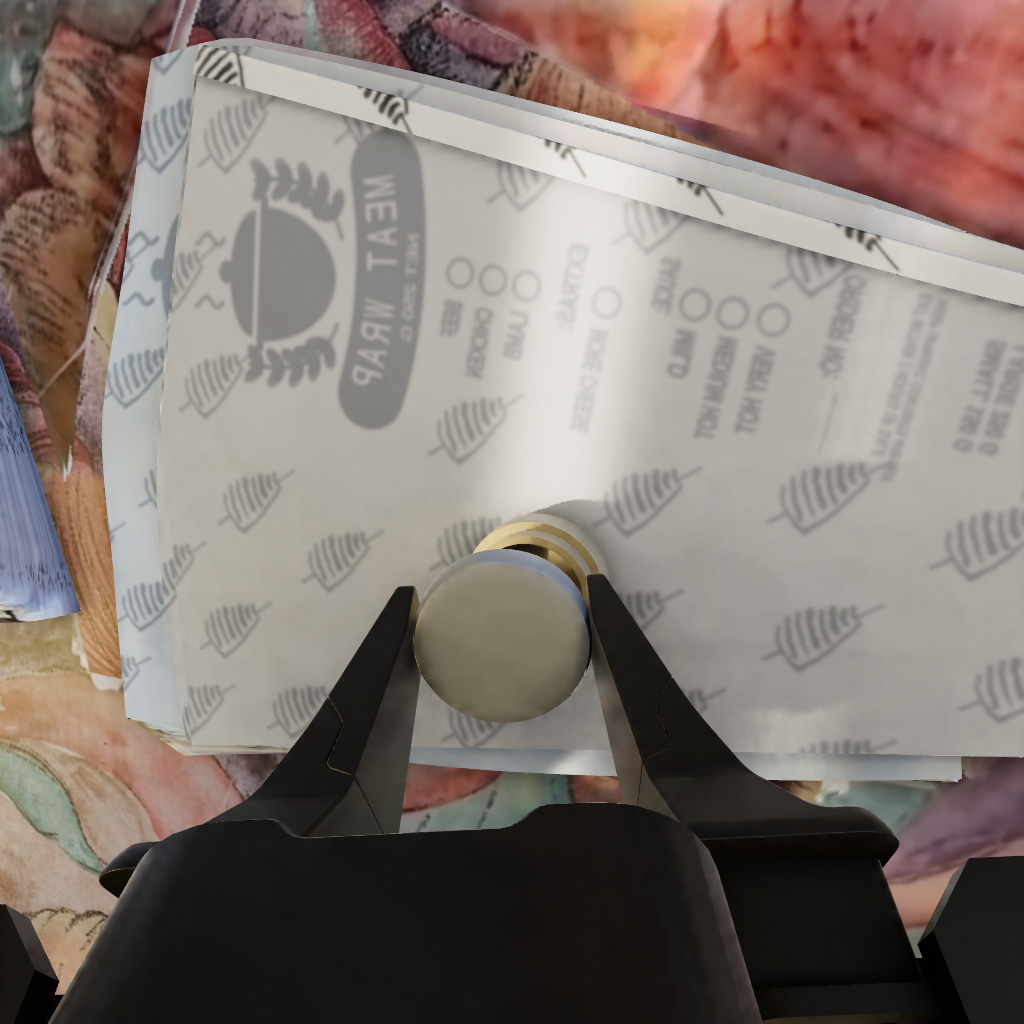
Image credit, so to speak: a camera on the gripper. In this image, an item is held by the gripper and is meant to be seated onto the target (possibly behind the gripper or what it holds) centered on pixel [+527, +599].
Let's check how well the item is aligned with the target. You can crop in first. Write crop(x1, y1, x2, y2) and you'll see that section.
crop(370, 480, 640, 750)
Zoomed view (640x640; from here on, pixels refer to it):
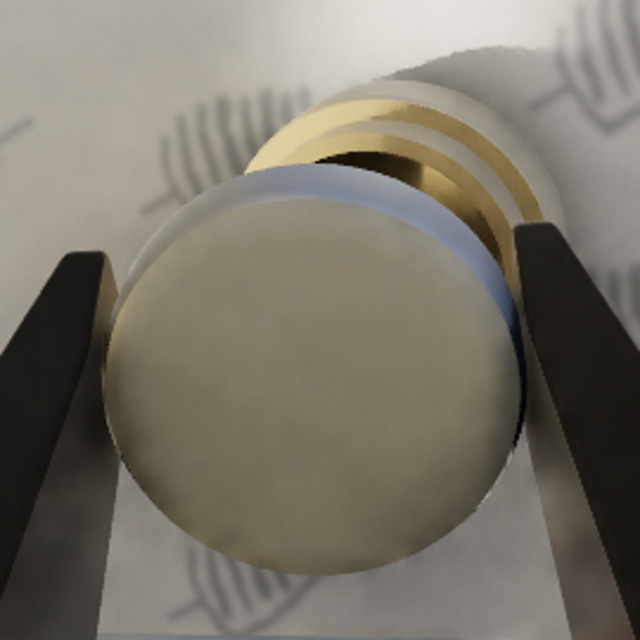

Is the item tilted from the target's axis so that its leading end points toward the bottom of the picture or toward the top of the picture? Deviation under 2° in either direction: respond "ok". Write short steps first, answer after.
Leading end at (316, 354)
10 mm back along its center line: (310, 403)
If it were straight, that would be at (288, 391)
The difference has a component of 10.9 px toward the bottom of the picture
At about 10.49 px/mm, that's 10.9 / 10.49 = 1.0 mm
Its back end leans asin(1.0 / 10) = 6° that way, so its leading end points toward the top of the picture
Answer: up

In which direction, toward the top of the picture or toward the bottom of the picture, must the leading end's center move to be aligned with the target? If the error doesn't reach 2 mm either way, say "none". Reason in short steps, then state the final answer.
Leading end at (316, 354), target at (372, 282)
Gap along the axis ≈ 24.5 mm
Pushed straight on, it lands at (375, 279)
Its miss has a component of 3.7 px toward the top of the picture
Scale that way ≈ 8.74 px/mm
Offset = 3.7 / 8.74 = 0.4 mm
Answer: none

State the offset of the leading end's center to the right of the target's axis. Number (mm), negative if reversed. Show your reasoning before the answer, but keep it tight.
Leading end at (316, 354), target at (372, 282)
Gap along the axis ≈ 24.5 mm
Pushed straight on, it lands at (375, 279)
Its miss has a component of 2.6 px to the right
Scale that way ≈ 8.89 px/mm
Offset = 2.6 / 8.89 = 0.3 mm
Answer: +0.3

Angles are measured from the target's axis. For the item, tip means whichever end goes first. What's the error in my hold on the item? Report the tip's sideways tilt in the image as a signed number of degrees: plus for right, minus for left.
-12°

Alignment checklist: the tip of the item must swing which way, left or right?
right
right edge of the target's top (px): (526, 294)
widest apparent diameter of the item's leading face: 410 px
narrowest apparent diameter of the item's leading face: 370 px
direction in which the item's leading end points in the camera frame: [0.05, -0.29, 0.96]
